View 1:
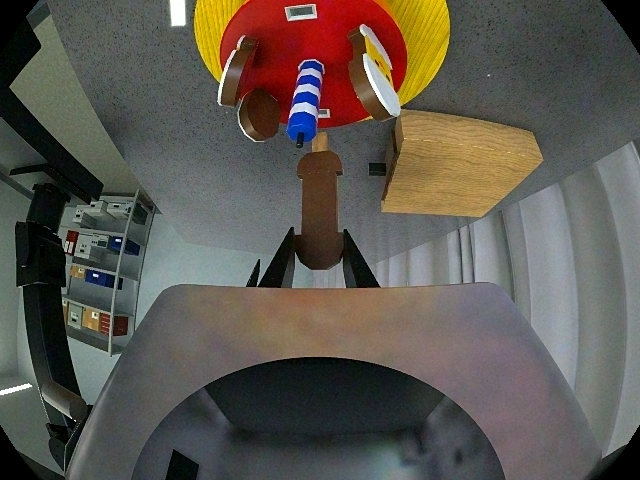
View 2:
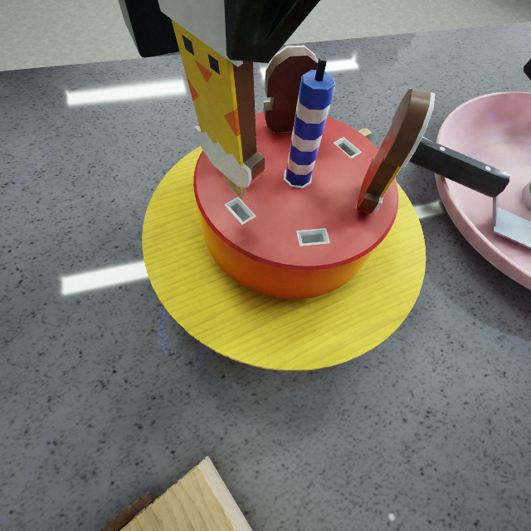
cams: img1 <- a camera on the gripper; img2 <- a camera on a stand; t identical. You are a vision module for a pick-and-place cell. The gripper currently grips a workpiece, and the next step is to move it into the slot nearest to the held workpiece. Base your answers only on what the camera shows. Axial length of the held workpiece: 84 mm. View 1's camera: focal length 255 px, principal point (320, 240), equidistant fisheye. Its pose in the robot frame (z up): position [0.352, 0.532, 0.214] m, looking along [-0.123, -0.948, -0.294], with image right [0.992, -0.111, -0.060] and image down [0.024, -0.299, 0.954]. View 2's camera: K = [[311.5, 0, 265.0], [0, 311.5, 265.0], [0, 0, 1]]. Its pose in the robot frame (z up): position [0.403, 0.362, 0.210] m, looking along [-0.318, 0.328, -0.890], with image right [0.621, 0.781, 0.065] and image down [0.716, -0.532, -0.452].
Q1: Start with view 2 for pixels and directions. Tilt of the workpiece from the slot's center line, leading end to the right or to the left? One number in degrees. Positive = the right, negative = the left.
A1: 4
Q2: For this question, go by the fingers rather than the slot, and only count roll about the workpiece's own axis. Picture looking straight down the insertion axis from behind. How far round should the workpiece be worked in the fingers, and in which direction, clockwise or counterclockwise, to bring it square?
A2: 14° clockwise
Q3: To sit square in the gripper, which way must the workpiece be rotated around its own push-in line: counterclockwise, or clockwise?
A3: It must be rotated clockwise, by 14 degrees.
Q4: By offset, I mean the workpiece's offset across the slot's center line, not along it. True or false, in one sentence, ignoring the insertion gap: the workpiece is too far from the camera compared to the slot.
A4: False, it is not too far from the camera.
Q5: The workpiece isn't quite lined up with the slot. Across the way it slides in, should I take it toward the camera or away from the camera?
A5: away
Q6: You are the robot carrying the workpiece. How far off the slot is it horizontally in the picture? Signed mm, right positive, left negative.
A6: -1.3 mm
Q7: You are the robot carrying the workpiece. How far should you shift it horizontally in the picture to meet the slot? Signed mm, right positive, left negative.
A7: +1.3 mm
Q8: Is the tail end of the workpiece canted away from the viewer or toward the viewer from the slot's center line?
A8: toward
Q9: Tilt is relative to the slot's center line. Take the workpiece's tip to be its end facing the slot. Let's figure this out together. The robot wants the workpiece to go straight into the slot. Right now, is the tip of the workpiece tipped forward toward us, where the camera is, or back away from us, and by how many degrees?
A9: Back away from us, 6 degrees.
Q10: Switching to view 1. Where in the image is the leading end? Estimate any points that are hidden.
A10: (320, 132)
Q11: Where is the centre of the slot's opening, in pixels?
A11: (318, 113)
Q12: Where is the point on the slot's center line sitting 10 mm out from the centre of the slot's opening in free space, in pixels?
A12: (317, 124)
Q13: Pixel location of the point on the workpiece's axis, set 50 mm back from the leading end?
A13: (320, 208)
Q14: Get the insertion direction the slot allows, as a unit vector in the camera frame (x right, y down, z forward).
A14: [0.06, -0.95, 0.29]
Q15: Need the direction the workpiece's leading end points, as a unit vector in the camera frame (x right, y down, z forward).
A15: [0.00, -0.98, 0.18]
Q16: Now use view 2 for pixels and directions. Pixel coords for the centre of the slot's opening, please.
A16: (240, 210)
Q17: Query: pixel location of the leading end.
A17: (236, 193)
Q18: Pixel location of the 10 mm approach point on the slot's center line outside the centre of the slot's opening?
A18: (239, 196)
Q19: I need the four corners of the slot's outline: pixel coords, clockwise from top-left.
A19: (227, 205), (237, 199), (252, 215), (242, 222)
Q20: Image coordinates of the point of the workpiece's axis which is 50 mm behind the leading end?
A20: (220, 88)
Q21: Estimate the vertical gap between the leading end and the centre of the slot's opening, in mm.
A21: 15.0 mm
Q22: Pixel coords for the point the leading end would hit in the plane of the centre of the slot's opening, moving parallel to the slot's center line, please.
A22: (237, 214)
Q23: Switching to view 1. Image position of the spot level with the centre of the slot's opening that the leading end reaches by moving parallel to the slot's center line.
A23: (321, 116)
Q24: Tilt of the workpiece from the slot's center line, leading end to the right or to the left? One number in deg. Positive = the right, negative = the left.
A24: -4
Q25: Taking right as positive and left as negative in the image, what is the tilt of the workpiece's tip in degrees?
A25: -4°
